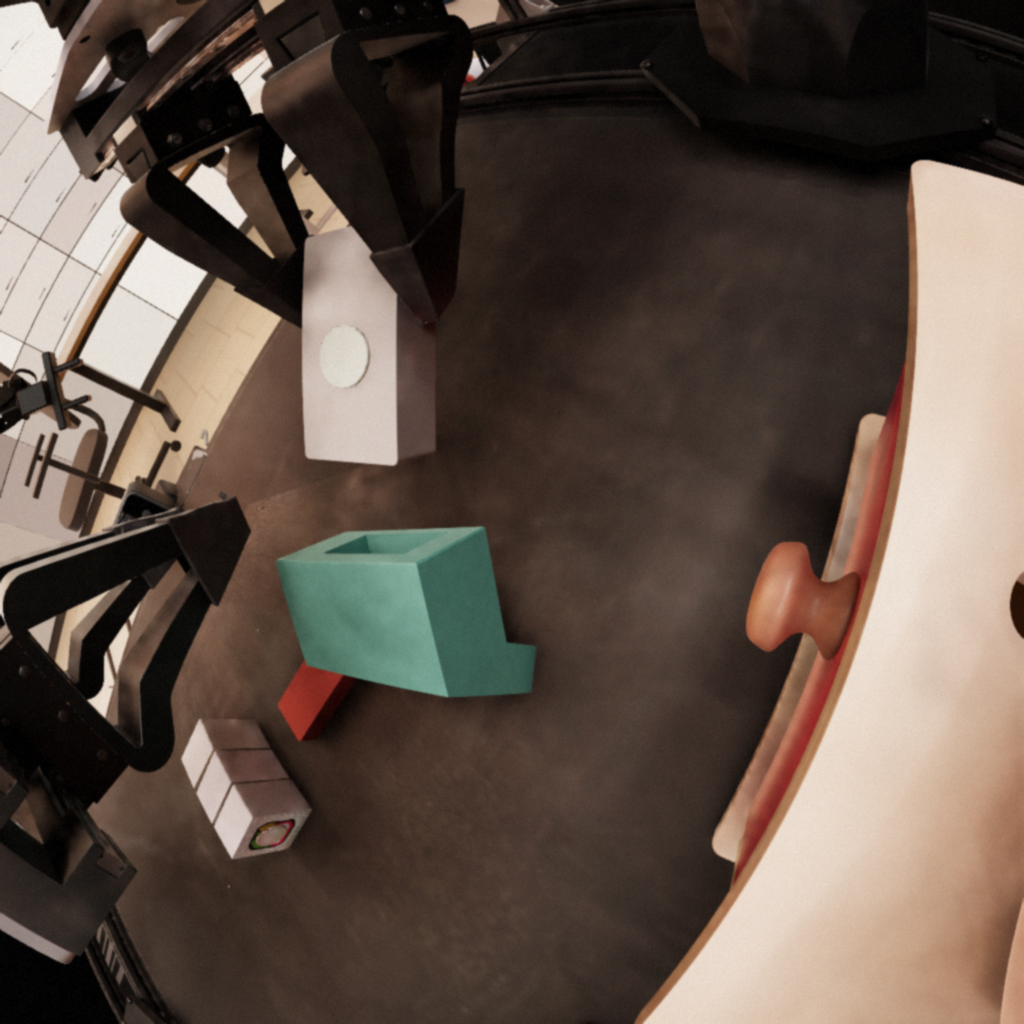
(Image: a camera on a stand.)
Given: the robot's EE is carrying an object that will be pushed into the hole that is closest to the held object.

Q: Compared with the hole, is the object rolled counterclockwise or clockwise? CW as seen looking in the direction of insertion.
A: Counterclockwise
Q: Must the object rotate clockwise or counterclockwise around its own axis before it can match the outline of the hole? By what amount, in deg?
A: 6 deg clockwise
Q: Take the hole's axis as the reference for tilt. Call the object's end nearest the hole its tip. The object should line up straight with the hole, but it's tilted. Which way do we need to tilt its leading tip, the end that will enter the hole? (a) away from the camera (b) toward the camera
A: b
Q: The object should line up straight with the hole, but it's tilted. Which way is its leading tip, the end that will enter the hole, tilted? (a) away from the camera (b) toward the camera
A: a
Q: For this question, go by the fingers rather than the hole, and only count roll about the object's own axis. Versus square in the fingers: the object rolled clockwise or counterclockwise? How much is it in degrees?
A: 4 deg counterclockwise
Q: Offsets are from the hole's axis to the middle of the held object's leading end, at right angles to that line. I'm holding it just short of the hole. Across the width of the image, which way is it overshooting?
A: To the right.
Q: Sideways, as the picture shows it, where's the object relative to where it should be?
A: Too far right
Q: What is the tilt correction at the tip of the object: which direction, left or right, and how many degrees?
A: Right, 9°
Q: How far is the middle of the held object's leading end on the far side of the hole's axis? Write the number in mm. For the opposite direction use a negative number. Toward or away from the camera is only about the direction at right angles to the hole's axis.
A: -1
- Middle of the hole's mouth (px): [383, 543]
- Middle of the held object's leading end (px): [369, 456]
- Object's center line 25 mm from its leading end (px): [367, 373]
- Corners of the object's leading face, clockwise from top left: [305, 458], [347, 449], [436, 455], [397, 466]
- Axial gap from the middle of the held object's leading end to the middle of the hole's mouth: 27 mm
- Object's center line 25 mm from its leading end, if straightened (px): [355, 375]
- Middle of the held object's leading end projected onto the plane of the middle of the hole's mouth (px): [387, 542]
